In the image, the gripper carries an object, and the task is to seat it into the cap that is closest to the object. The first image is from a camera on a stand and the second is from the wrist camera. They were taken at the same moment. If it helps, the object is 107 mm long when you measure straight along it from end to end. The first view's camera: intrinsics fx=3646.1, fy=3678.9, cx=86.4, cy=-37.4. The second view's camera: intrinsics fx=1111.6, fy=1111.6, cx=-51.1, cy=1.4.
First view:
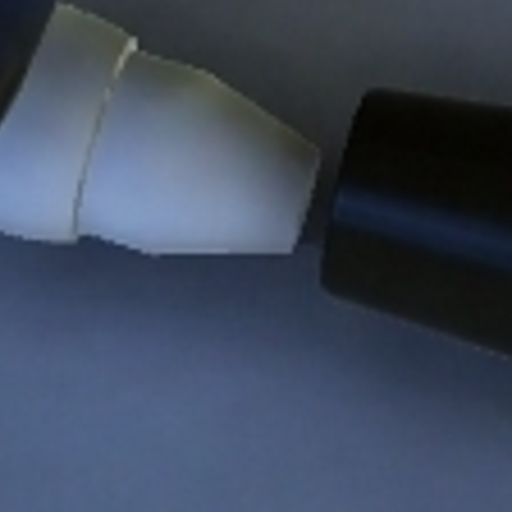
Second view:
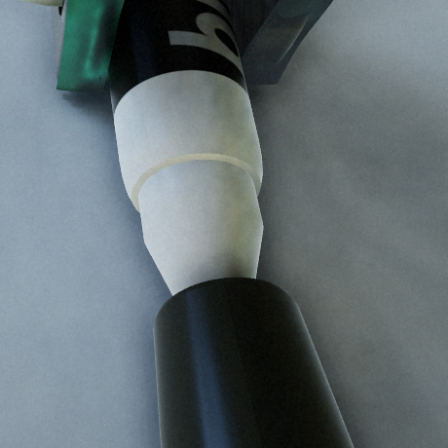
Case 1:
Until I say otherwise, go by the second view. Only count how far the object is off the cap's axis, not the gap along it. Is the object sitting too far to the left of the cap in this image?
Yes

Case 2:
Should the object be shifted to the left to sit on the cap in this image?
No

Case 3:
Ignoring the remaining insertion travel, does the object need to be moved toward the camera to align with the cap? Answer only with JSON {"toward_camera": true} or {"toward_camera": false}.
{"toward_camera": true}

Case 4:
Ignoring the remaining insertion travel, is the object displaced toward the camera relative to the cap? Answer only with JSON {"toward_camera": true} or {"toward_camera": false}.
{"toward_camera": false}

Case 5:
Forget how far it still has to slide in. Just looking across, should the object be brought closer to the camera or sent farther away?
closer

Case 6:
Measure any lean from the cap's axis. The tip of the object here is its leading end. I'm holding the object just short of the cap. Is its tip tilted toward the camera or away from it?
Away from the camera.

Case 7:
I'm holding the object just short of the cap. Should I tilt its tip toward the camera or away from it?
Toward the camera.

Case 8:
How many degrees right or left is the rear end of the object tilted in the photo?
2° right.

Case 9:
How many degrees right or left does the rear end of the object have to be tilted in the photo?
2° left.

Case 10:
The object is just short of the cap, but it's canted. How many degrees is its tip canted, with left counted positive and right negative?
+2°
